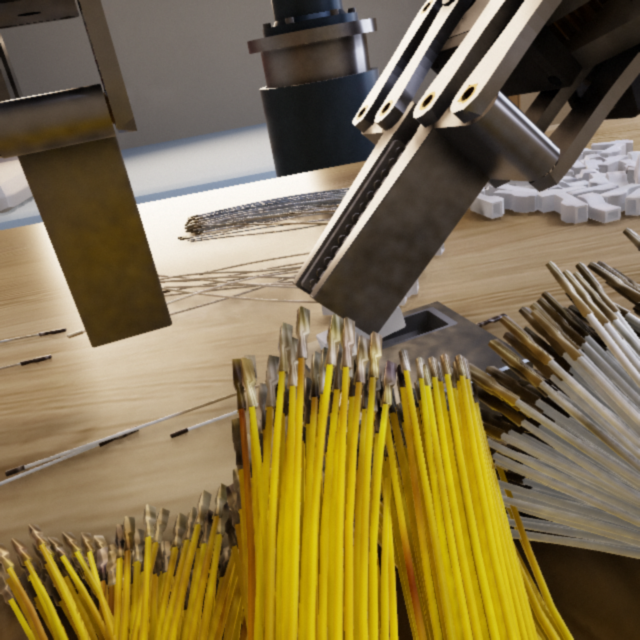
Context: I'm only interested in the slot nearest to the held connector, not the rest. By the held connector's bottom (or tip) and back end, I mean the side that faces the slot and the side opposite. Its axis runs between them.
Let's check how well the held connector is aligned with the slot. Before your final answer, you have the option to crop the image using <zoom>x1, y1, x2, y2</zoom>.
<zoom>160, 190, 480, 510</zoom>
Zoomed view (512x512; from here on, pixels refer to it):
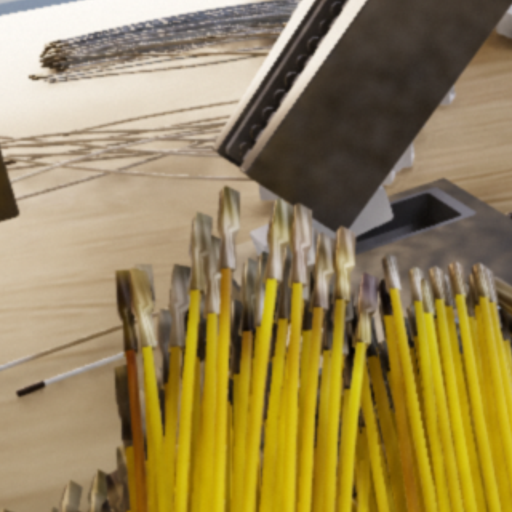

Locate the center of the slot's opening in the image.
[380, 224]

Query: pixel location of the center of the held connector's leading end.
[326, 239]

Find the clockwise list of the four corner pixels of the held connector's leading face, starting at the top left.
[259, 260], [374, 205], [395, 218], [274, 276]

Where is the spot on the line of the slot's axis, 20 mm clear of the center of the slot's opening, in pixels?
[369, 136]

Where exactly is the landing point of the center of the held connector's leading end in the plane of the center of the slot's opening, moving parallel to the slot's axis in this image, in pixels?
[328, 251]

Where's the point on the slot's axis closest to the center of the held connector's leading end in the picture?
[378, 213]

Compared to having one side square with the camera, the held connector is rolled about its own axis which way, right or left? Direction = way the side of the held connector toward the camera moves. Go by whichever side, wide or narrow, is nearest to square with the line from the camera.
Right

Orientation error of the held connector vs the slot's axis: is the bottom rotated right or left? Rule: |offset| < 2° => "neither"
Right

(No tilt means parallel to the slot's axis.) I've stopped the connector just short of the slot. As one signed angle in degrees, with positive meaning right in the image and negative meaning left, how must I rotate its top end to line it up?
10°

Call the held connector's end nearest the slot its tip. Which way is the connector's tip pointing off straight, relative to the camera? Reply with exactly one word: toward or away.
toward

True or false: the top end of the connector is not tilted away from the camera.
False

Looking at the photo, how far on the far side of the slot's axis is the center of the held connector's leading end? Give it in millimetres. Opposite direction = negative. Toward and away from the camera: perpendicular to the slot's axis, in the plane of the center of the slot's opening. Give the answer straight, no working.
-8.5

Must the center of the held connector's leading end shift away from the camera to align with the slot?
Yes

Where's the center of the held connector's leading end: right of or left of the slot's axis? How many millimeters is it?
Left, 11.2 mm

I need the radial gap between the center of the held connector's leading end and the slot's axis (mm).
14.1 mm
